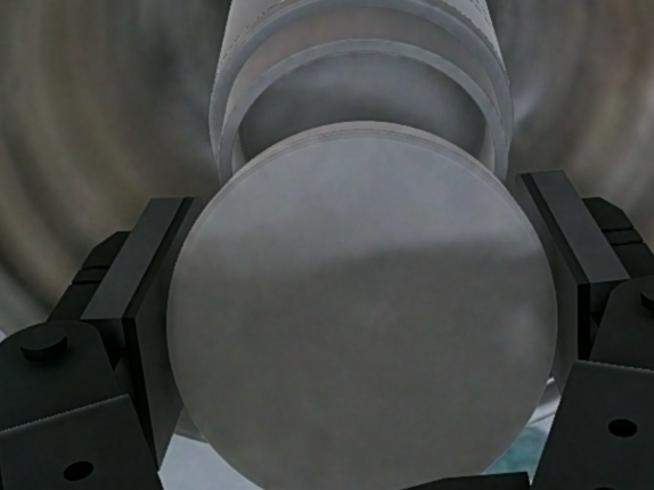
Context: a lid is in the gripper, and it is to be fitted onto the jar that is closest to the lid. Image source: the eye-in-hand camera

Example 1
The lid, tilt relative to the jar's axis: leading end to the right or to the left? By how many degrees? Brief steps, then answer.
Leading end at [364, 300]
10 mm back along its center line: [363, 320]
If it were straight, that would be at [365, 350]
The difference has a component of 1.5 px to the left
At about 7.58 px/mm, that's 1.5 / 7.58 = 0.2 mm
Its tail end leans asin(0.2 / 10) = 1° that way, so its leading end points to the right
Answer: 1 degree right
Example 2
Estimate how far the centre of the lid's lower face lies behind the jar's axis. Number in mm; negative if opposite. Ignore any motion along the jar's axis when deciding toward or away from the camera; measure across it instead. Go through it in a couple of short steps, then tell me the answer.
Leading end at [364, 300], jar at [364, 168]
Gap along the axis ≈ 14.9 mm
Pushed straight on, it lands at [362, 236]
Its miss has a component of 67.3 px away from the viewer
Scale that way ≈ 5.46 px/mm
Offset = 67.3 / 5.46 = 12.3 mm
Answer: 12.3
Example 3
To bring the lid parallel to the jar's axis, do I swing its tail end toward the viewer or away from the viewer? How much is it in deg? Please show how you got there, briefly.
If it were straight, the lid would be seen about 40° from end-on
It's seen about 15° from end-on
Its tail end leans 40 - 15 = 25° toward the viewer, so its leading end points away from the viewer
Answer: 25 degrees away
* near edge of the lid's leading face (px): [360, 120]
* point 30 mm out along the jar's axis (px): [369, 303]
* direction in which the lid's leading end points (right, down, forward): [-0.04, -0.05, 1.00]
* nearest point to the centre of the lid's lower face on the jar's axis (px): [366, 229]
